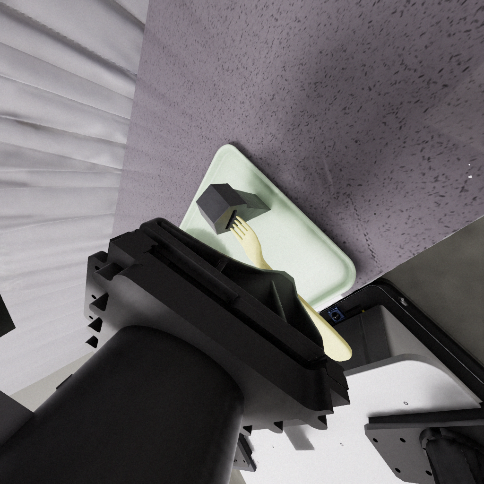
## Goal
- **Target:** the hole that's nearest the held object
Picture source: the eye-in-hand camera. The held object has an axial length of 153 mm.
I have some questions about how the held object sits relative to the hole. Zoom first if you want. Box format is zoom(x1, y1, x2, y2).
zoom(200, 170, 300, 270)
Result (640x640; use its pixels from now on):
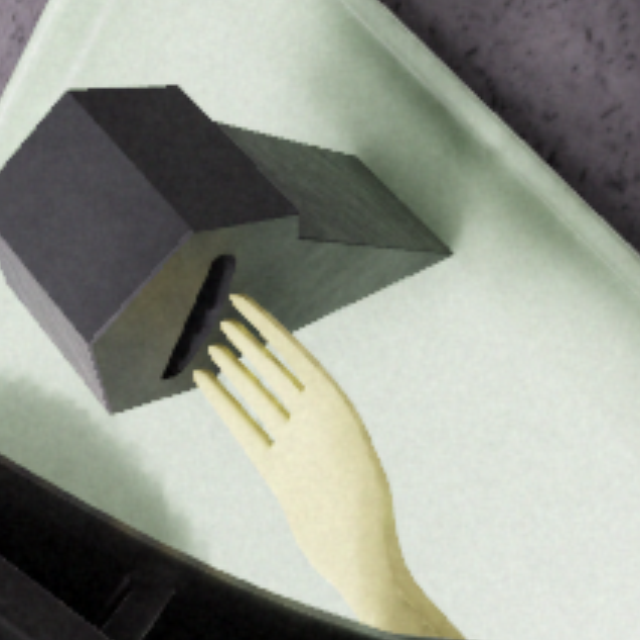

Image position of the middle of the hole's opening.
[202, 318]

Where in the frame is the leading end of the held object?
[217, 333]

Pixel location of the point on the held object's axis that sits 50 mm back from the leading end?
[407, 548]

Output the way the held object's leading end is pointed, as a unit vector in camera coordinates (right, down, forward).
[-0.62, -0.72, 0.33]

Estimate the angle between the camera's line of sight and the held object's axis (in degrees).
64°

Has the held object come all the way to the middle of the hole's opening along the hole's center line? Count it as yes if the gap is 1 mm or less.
Yes

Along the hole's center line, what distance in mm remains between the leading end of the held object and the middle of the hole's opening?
0.7 mm

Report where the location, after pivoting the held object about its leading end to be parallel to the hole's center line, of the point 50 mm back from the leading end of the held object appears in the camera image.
[405, 550]

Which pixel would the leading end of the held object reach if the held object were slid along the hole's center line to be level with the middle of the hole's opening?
[215, 330]

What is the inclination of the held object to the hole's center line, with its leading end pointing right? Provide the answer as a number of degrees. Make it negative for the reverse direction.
0

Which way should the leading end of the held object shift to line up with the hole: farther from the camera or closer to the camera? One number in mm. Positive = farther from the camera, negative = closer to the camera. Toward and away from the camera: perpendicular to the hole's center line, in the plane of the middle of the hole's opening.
-6.7

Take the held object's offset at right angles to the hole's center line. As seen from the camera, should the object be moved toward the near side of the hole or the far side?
near
